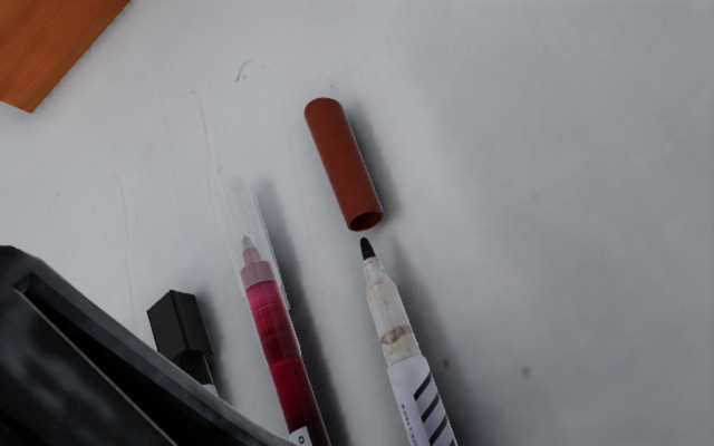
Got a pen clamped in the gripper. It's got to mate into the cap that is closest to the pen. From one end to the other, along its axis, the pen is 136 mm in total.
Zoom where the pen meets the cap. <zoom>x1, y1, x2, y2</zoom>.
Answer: <zoom>300, 200, 440, 340</zoom>
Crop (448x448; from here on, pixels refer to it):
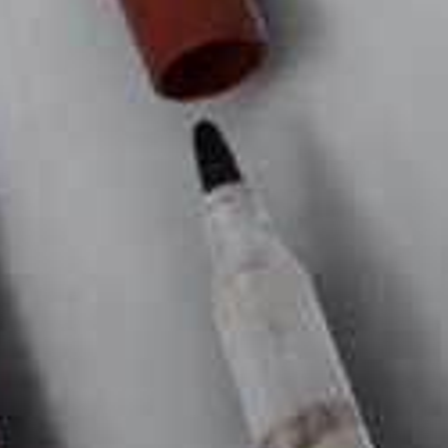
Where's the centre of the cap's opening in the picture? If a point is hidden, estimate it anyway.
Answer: (211, 69)
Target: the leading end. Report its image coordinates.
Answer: (201, 122)
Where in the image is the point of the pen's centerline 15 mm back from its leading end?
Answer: (255, 277)
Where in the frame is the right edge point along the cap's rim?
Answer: (261, 50)
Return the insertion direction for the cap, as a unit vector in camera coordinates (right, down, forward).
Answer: [-0.32, -0.83, 0.46]
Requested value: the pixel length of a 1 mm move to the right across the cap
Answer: 11.5
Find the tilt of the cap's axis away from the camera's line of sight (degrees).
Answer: 63 deg
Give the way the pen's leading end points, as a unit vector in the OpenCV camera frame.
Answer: [-0.29, -0.84, 0.46]
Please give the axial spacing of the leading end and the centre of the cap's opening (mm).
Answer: 5.3 mm
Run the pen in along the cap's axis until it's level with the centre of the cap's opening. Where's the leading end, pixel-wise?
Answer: (181, 71)
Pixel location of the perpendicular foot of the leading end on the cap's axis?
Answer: (231, 120)
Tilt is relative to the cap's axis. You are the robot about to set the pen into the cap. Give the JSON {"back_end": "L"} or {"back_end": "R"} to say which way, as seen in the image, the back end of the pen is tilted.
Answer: {"back_end": "L"}
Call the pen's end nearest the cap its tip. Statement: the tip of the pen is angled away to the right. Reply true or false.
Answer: true
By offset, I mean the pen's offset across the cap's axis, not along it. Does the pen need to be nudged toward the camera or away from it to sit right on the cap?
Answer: Away from it
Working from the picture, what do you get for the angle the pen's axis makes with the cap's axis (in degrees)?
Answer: 2 deg
